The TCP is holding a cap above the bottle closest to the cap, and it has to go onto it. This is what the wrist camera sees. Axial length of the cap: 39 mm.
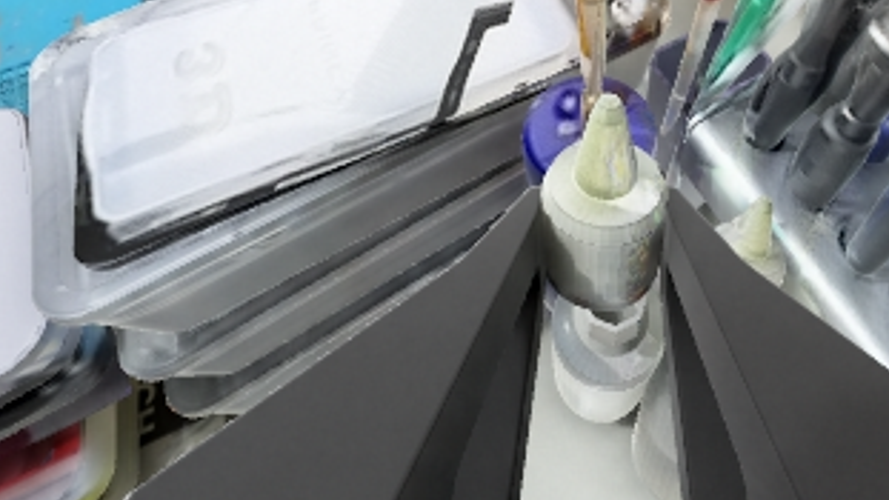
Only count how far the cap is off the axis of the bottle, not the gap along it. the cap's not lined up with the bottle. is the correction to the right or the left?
to the right

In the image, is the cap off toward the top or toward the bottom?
Bottom

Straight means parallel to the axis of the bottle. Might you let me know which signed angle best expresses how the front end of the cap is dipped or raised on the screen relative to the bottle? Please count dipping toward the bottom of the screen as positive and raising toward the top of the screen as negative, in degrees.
+19°
